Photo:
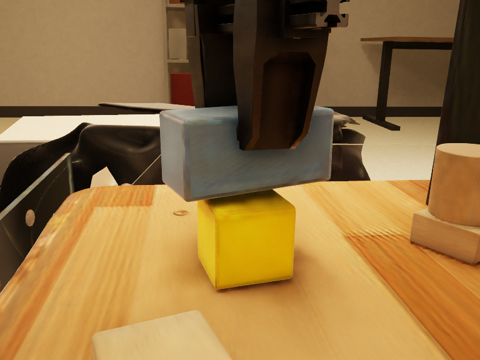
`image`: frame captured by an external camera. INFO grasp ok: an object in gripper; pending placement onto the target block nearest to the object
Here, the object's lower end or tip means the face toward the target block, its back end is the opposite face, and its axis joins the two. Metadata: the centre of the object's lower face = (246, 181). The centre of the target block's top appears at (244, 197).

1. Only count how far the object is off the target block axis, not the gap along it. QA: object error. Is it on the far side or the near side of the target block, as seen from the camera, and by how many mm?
Far side, 9 mm
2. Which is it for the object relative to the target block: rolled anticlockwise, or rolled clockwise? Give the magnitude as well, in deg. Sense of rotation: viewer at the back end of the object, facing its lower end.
anticlockwise, 8 degrees
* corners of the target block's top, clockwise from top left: (196, 189), (268, 183), (297, 206), (214, 214)
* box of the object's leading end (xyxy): [161, 164, 332, 204]
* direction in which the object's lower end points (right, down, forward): [0.01, 0.96, 0.28]
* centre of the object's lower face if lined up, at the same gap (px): (244, 188)
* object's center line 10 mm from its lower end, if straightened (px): (247, 157)
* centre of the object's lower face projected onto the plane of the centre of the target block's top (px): (246, 190)
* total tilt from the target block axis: 1 degree
